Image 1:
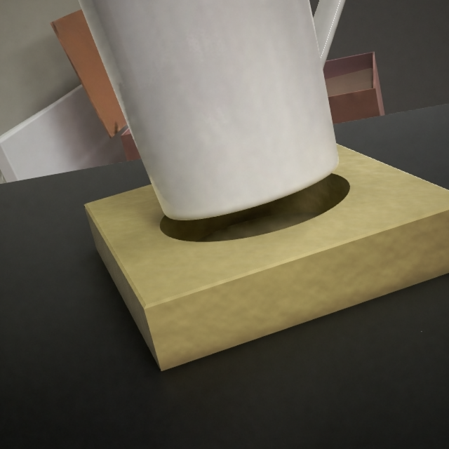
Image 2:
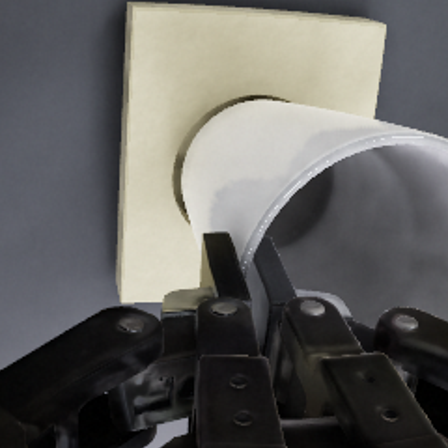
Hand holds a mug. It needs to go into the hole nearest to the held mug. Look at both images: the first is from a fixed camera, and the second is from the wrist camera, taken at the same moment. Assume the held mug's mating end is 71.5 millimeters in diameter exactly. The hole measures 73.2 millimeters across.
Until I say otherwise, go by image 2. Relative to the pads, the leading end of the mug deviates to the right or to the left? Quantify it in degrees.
Left, 4°
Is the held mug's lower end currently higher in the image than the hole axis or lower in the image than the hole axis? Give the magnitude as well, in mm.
Higher, 0.8 mm
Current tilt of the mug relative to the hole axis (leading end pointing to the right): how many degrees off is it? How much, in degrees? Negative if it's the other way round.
2
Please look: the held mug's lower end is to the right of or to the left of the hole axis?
Right
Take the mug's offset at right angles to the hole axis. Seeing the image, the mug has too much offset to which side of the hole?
The right
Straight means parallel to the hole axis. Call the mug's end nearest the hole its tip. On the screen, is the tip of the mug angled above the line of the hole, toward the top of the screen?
No
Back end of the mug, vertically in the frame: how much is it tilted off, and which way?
7°, up
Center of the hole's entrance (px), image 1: [253, 203]
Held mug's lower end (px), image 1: [251, 189]
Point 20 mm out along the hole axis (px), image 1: [242, 153]
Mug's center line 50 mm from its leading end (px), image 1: [213, 60]
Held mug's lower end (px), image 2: [258, 177]
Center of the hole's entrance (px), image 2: [253, 175]
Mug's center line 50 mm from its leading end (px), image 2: [294, 209]
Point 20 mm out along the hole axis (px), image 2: [267, 191]
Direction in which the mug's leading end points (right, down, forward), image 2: [-0.11, -0.27, 0.96]
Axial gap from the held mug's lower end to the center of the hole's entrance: 5.4 mm
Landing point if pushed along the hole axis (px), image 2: [255, 173]
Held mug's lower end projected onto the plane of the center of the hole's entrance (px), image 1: [254, 202]
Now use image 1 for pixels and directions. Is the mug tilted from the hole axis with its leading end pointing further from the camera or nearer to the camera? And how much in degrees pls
Nearer, 6°
